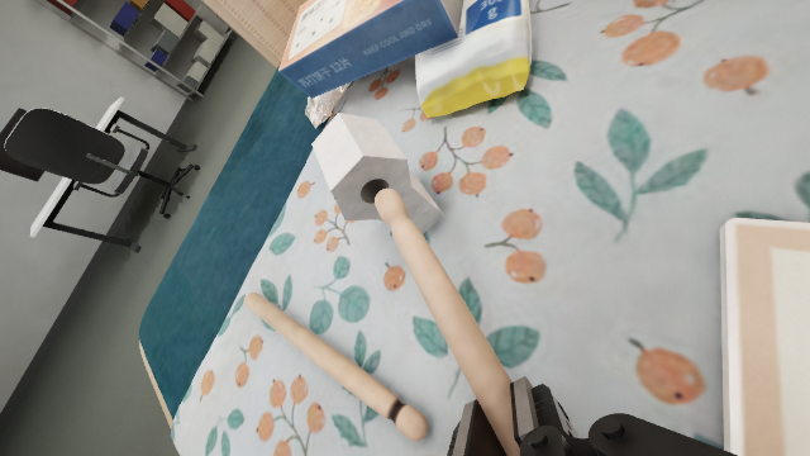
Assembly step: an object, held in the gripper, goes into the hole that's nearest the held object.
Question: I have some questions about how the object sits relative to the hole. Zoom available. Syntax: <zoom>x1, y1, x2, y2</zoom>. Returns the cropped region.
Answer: <zoom>290, 110, 430, 250</zoom>
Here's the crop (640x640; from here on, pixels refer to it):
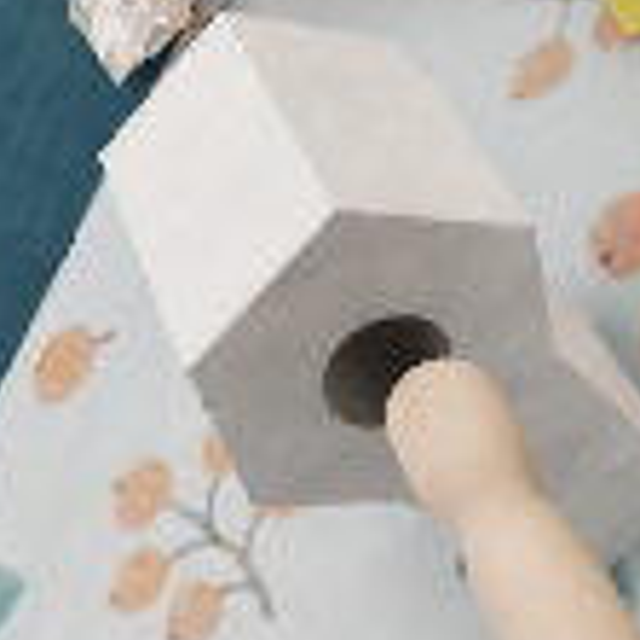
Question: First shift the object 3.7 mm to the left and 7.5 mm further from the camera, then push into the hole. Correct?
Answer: No. Swing the object's tail end 15 degrees nearer to the camera, pivoting on its leading end. Then make that move, and guide it straight in.
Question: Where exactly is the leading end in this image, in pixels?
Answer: [420, 373]
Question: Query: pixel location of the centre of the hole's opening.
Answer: [388, 373]
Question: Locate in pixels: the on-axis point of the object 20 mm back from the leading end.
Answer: [492, 501]
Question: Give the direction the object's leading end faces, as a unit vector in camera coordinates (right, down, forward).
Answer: [-0.46, -0.81, 0.37]
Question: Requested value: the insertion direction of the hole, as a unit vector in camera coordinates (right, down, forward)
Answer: [-0.40, -0.69, 0.60]
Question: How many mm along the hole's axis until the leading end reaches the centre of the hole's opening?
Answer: 10.6 mm
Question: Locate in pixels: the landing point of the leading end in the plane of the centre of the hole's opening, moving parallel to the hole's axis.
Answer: [392, 322]
